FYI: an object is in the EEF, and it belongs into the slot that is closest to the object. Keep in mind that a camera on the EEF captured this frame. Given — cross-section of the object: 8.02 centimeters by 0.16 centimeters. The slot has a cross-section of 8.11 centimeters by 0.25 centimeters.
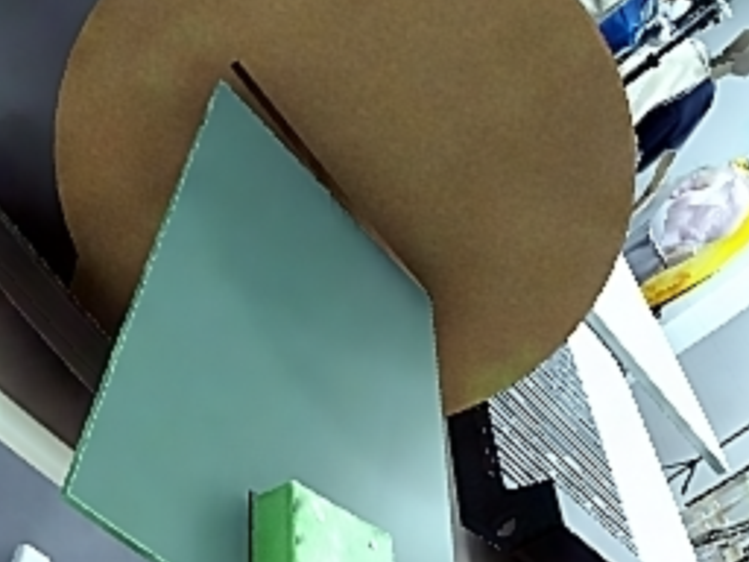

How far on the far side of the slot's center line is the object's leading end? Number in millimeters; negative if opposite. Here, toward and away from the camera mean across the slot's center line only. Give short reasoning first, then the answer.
Leading end at (330, 198), slot at (334, 187)
Gap along the axis ≈ 8.0 mm
Pushed straight in, it lands at (334, 186)
Its miss has a component of 0.9 px nearer to the camera
Scale that way ≈ 3.64 px/mm
Offset = 0.9 / 3.64 = 0.2 mm
Answer: -0.2
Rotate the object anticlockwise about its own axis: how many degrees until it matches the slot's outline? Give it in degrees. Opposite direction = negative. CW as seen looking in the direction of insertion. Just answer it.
-1
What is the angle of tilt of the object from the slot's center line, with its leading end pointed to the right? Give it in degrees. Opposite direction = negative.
-7
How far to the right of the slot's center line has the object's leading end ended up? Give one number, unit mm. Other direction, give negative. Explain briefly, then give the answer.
Leading end at (330, 198), slot at (334, 187)
Gap along the axis ≈ 8.0 mm
Pushed straight in, it lands at (334, 186)
Its miss has a component of 0.5 px to the left
Scale that way ≈ 3.95 px/mm
Offset = 0.5 / 3.95 = 0.1 mm
Answer: -0.1
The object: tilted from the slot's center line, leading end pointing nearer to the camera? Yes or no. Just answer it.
yes
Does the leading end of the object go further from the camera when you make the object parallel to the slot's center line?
yes
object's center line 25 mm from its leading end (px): (325, 257)
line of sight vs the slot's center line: 22°
